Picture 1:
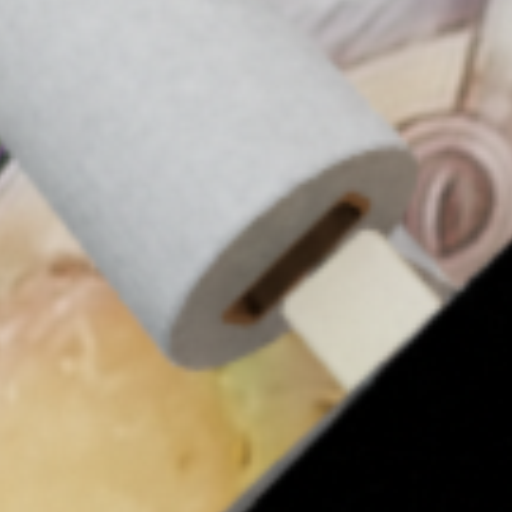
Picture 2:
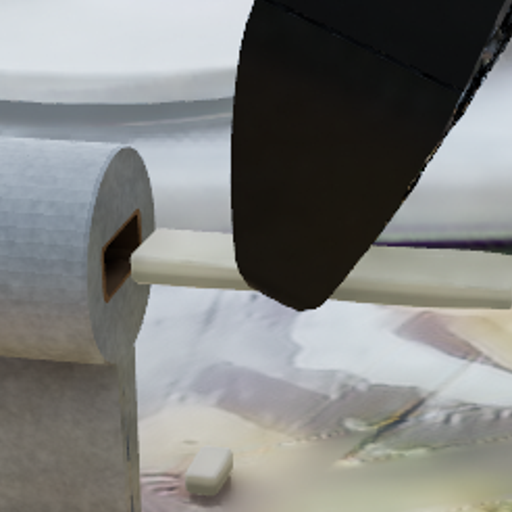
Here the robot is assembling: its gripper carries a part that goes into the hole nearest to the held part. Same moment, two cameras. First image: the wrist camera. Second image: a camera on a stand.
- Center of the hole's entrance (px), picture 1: (298, 260)
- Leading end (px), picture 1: (326, 266)
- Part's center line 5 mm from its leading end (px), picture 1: (359, 306)
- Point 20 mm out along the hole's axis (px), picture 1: (435, 422)
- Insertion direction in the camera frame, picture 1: [-0.63, -0.63, 0.45]
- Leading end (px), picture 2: (141, 254)
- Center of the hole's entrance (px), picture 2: (122, 255)
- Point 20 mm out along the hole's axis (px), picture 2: (264, 265)
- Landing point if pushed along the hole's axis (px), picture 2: (125, 253)
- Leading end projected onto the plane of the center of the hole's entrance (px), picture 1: (312, 249)
